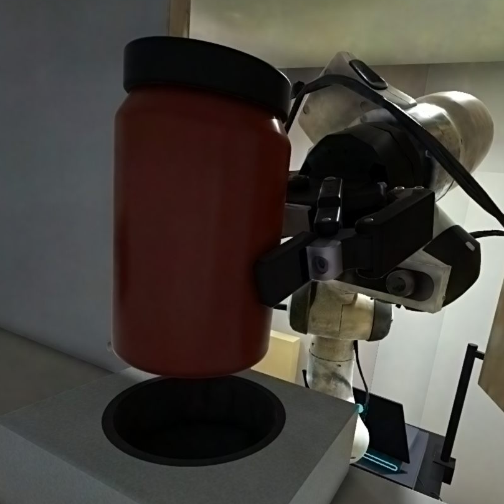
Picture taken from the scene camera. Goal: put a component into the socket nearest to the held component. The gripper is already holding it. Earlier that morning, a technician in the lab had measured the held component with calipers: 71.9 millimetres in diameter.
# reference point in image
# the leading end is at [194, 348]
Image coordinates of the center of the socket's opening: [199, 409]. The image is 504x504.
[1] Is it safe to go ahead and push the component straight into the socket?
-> No. Move the component 4 mm right and 14 mm toward the camera. Then slide it straight in.
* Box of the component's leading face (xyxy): [115, 325, 264, 380]
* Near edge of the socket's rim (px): [197, 459]
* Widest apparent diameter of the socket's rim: 164 px
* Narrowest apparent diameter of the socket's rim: 84 px
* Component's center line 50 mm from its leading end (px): [200, 246]
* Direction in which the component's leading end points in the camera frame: [-0.13, 0.96, 0.23]
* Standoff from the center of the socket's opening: 25 mm
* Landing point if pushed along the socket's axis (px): [191, 395]
